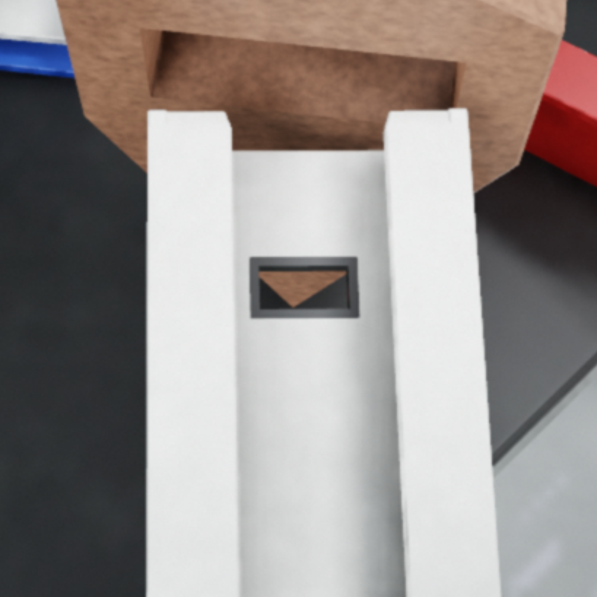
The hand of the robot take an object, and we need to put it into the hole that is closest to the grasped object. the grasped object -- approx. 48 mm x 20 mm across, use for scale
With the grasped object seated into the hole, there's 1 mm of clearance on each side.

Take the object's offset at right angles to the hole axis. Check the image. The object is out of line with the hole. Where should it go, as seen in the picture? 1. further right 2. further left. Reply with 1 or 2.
2
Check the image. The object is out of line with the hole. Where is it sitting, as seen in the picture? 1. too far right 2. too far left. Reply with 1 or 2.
1
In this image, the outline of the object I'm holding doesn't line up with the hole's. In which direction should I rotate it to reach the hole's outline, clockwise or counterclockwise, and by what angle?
Counterclockwise, 3°.
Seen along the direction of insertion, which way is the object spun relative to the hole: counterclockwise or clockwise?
It's spun clockwise.
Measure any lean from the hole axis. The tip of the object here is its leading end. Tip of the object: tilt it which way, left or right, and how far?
9° to the right
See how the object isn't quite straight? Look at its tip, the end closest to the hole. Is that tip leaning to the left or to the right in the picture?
Left
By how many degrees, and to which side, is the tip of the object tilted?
9° to the left
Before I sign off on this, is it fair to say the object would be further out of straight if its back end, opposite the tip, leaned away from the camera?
Yes
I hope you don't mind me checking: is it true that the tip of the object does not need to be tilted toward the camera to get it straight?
Yes
